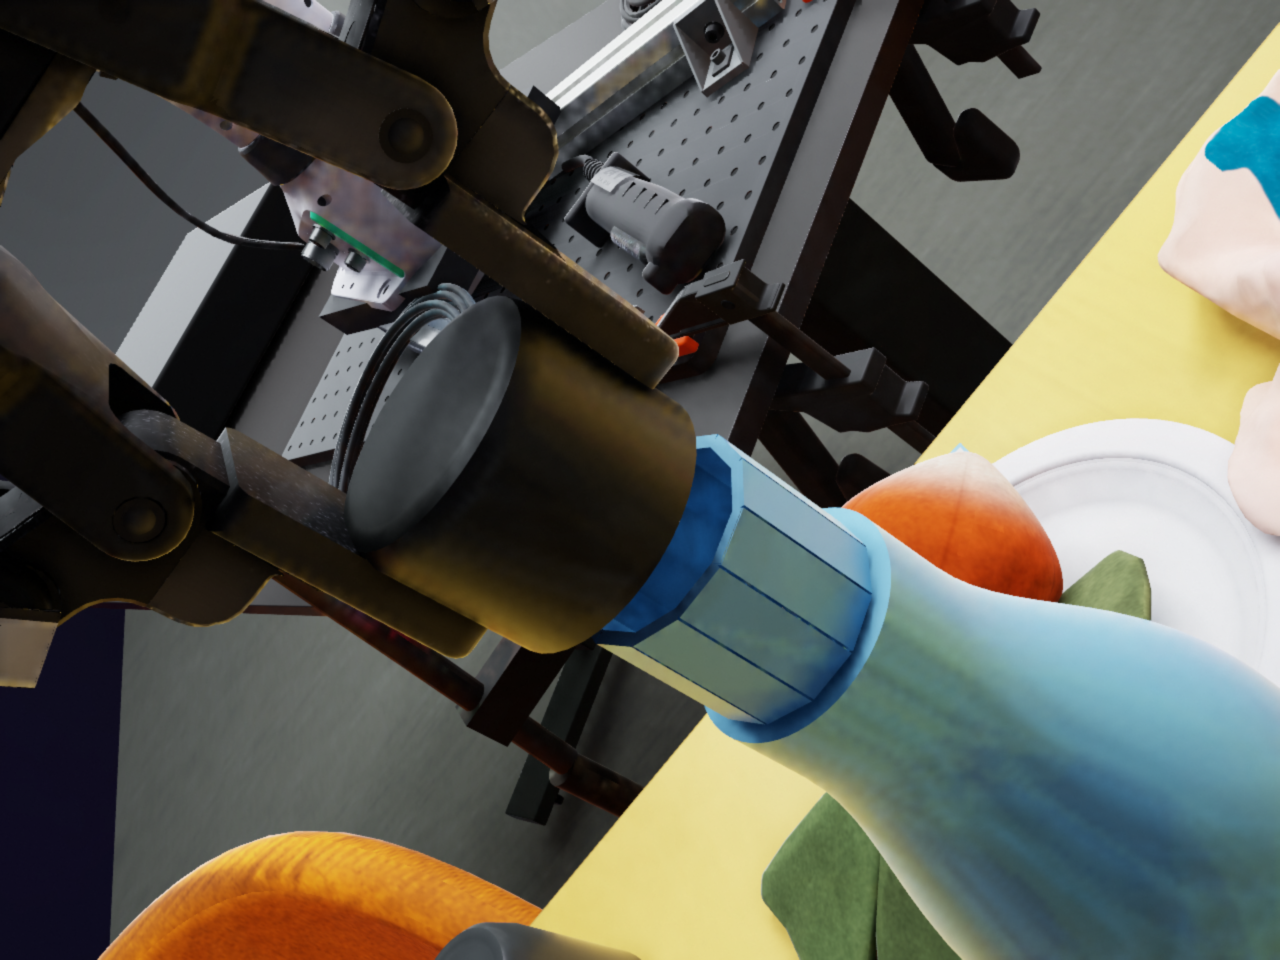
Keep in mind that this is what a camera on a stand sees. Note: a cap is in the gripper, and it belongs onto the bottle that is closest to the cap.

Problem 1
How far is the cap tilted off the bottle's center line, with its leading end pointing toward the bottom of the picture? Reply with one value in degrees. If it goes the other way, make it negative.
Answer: 0
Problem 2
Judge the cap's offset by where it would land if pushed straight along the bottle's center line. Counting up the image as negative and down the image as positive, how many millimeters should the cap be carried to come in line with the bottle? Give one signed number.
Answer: -2 mm
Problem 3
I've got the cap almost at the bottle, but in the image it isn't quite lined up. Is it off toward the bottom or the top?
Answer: bottom
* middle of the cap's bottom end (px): (597, 522)
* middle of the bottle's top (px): (656, 537)
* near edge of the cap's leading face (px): (661, 564)
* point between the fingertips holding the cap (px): (554, 489)
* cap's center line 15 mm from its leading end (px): (508, 466)
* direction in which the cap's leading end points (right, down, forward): [0.73, 0.48, 0.49]
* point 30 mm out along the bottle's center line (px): (478, 423)
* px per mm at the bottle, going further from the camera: 4.0
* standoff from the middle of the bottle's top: 8 mm
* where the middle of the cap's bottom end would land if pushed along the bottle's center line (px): (639, 548)
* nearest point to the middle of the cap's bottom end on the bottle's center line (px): (614, 510)
